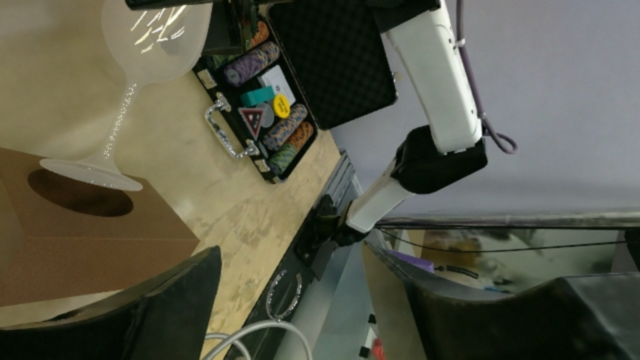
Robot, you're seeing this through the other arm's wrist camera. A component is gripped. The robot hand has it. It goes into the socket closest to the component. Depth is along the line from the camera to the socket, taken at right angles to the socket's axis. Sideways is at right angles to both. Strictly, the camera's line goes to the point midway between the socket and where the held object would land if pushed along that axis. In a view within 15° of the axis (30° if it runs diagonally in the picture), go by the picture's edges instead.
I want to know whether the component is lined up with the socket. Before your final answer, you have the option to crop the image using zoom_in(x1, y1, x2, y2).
zoom_in(0, 0, 300, 300)
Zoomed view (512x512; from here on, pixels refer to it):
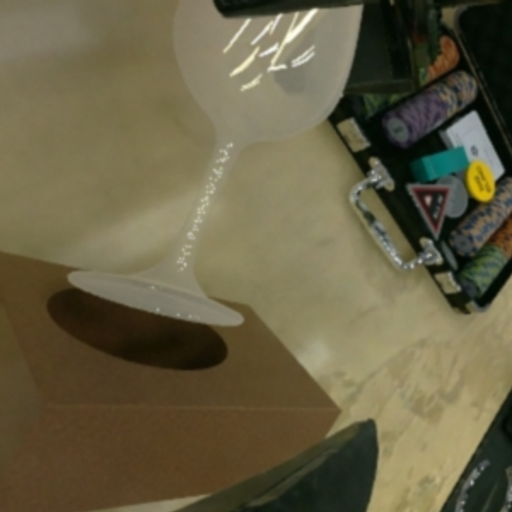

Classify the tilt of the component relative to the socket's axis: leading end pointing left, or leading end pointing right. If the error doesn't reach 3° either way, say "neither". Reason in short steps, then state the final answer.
Leading end at (162, 303)
50 mm back along its center line: (200, 212)
If it were straight, that would be at (212, 220)
The difference has a component of 13.7 px left
At about 2.42 px/mm, that's 13.7 / 2.42 = 5.7 mm
Its rear end leans asin(5.7 / 50) = 7° that way, so its leading end points right
Answer: Right

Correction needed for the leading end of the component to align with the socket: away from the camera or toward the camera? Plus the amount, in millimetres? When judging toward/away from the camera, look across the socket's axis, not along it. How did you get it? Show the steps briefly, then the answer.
Leading end at (162, 303), socket at (147, 327)
Gap along the axis ≈ 15.2 mm
Pushed straight in, it lands at (147, 327)
Its miss has a component of 0.0 px toward the camera
Scale that way ≈ 0.89 px/mm
Offset = 0.0 / 0.89 = 0.0 mm
Answer: 0.0 mm

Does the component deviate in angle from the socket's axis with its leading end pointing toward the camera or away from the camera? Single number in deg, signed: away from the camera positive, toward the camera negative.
-14
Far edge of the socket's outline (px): (162, 302)
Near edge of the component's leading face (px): (152, 313)
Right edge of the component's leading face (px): (241, 323)
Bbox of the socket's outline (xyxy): [46, 287, 227, 369]
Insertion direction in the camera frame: [-0.55, 0.83, 0.06]
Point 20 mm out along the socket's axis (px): (167, 295)
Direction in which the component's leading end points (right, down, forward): [-0.34, 0.94, -0.07]
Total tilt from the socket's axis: 15°
